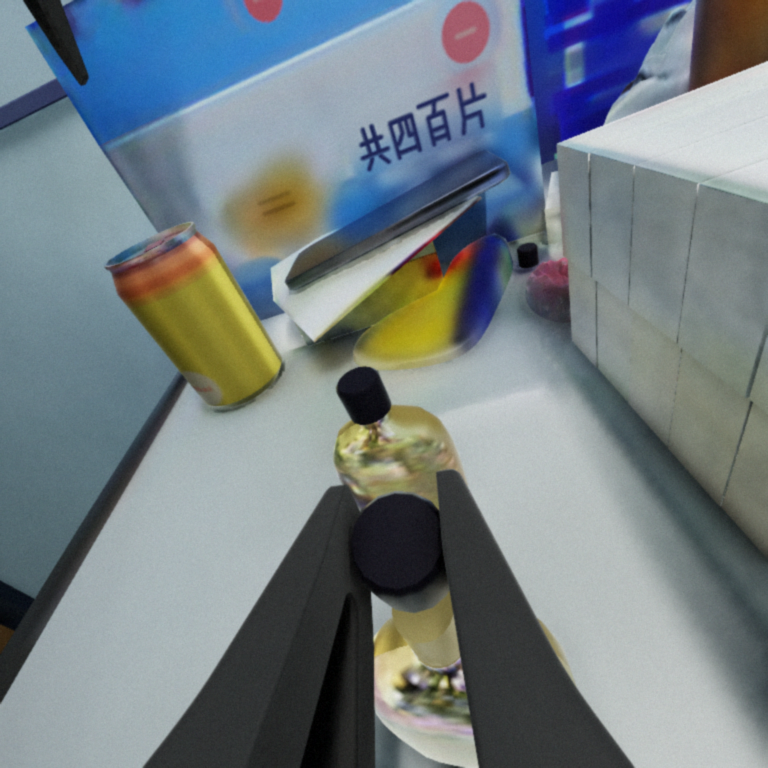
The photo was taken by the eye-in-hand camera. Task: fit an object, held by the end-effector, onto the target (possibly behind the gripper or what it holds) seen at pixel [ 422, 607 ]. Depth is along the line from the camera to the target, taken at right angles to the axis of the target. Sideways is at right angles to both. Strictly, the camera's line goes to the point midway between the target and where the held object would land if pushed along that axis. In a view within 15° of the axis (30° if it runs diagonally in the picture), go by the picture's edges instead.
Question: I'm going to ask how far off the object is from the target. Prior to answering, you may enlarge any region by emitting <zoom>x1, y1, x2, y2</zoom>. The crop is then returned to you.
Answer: <zoom>310, 420, 550, 660</zoom>
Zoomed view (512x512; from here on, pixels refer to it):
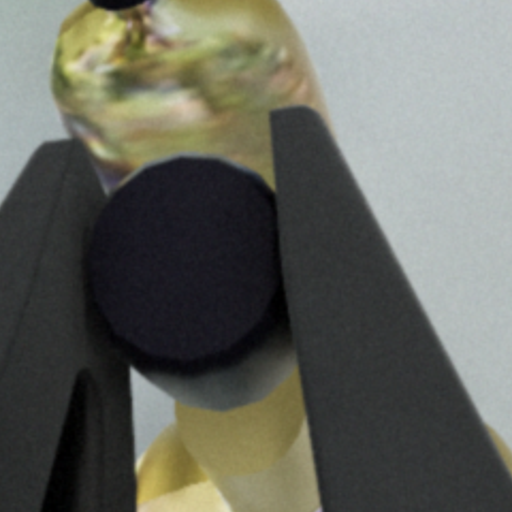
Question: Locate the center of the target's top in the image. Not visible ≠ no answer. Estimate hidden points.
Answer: (239, 399)
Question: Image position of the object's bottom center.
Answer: (217, 304)
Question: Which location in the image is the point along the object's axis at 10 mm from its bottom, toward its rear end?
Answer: (194, 269)
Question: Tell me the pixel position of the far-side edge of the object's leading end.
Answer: (167, 226)
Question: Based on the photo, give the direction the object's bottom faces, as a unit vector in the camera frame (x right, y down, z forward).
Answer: [0.21, 0.59, 0.78]
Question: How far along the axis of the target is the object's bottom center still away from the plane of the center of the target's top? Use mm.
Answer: 10.1 mm
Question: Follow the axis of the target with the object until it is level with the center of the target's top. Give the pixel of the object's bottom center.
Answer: (251, 362)
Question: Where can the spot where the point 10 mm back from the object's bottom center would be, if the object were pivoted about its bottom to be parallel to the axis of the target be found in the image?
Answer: (177, 237)
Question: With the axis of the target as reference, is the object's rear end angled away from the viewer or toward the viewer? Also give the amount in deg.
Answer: Toward, 16.0°
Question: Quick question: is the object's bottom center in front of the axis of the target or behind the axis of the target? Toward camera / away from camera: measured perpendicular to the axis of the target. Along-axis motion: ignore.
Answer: Behind
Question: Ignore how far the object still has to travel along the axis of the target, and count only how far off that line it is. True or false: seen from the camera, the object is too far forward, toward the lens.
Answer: False
